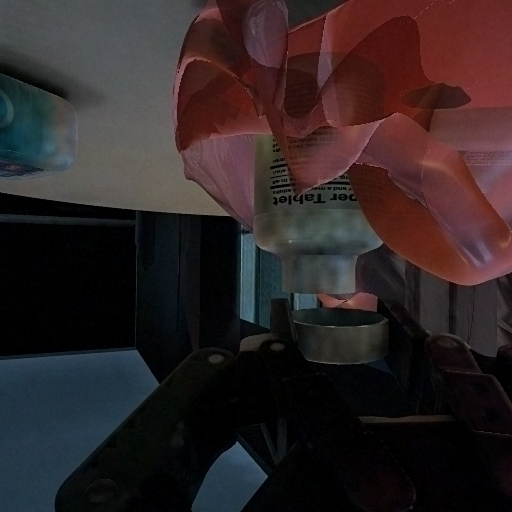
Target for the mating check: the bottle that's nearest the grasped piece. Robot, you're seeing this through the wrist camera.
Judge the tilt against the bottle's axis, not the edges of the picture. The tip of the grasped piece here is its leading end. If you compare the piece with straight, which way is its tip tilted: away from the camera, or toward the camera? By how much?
Toward the camera, 4 degrees
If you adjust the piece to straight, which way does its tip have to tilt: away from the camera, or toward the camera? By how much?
Away from the camera, 4 degrees
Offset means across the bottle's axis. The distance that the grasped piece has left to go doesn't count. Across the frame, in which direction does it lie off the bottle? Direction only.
right
